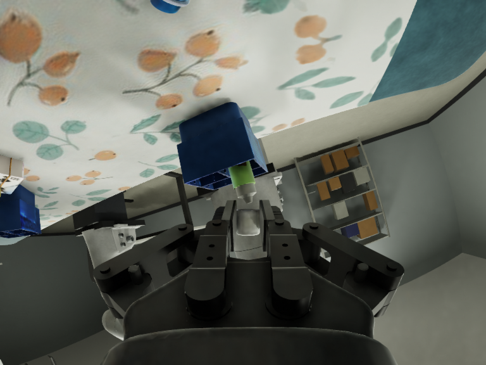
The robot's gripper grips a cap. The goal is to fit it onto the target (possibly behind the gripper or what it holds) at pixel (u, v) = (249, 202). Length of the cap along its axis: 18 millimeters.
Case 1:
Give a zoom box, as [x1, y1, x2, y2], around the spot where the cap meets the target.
[210, 180, 310, 280]
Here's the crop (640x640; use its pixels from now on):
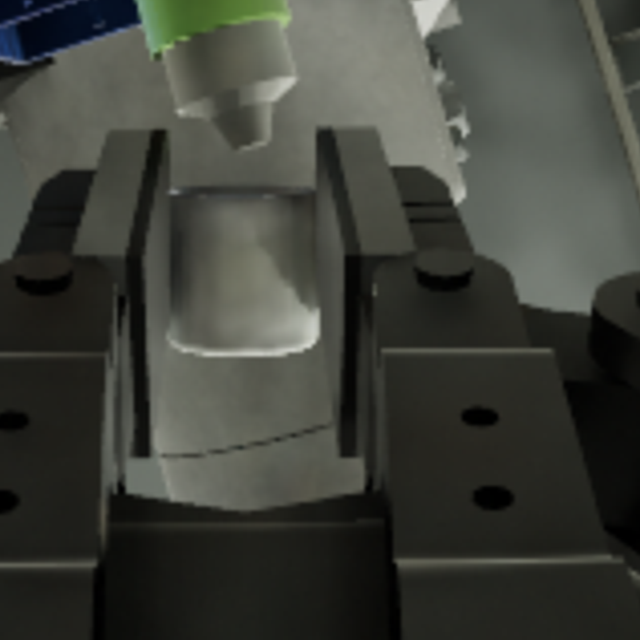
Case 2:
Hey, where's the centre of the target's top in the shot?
[251, 146]
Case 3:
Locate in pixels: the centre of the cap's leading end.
[241, 190]
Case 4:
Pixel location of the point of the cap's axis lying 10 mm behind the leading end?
[242, 274]
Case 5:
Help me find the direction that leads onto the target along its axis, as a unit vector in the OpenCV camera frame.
[-0.27, -0.95, 0.19]
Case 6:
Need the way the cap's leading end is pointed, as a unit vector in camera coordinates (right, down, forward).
[-0.01, -1.00, 0.05]
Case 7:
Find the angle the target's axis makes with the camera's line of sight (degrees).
85°
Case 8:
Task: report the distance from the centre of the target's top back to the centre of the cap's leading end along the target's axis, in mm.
5.1 mm
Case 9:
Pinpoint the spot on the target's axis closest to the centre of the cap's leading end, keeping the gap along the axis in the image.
[262, 186]
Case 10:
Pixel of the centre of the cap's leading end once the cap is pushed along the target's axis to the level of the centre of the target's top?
[230, 148]
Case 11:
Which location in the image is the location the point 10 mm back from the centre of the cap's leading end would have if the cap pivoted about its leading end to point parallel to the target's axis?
[264, 272]
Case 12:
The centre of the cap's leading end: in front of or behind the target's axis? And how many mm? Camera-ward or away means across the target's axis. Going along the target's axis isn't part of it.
Unclear from this view: somewhere between 14.0 mm in front and 10.0 mm behind. I'd look again from closer, or from another side.
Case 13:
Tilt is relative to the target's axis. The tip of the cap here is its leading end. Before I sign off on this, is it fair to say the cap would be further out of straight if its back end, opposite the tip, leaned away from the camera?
Yes
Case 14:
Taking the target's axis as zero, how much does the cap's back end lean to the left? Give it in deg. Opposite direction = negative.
15
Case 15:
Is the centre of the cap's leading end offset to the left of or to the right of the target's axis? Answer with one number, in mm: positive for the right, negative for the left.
-2.5
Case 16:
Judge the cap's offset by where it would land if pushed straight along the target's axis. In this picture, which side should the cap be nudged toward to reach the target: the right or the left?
It should be nudged toward the right.
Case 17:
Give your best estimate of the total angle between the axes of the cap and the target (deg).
17°
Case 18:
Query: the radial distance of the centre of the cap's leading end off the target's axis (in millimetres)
5.8 mm
